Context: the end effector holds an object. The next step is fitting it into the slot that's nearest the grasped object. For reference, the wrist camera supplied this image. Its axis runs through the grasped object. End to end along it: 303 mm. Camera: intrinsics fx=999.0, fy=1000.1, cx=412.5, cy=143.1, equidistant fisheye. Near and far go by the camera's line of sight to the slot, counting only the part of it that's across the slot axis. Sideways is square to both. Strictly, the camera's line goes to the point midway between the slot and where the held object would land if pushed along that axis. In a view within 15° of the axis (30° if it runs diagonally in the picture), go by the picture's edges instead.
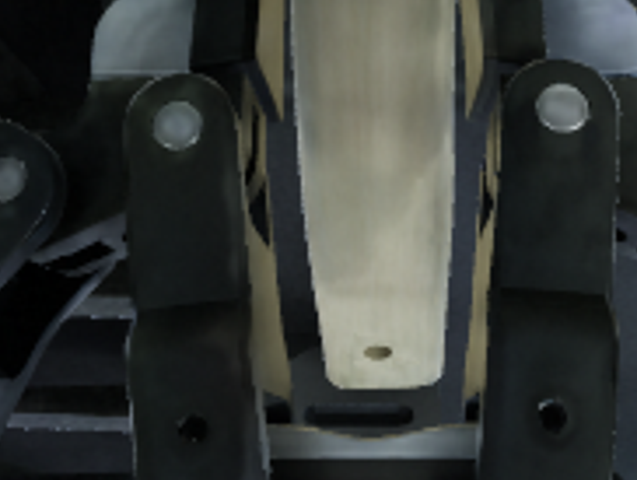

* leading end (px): [385, 379]
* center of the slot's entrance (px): [358, 415]
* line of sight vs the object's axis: 26.9°
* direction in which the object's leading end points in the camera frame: [0.00, 0.65, 0.76]
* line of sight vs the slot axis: 17.8°
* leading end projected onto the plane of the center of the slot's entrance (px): [375, 395]
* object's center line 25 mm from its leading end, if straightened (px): [404, 343]

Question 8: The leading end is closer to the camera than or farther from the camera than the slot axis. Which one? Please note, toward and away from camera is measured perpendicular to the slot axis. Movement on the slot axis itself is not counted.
farther

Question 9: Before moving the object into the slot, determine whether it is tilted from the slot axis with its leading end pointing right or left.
right

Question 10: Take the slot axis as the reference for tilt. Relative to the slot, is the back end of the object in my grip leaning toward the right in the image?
No

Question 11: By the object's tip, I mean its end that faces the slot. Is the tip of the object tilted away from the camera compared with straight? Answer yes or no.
no
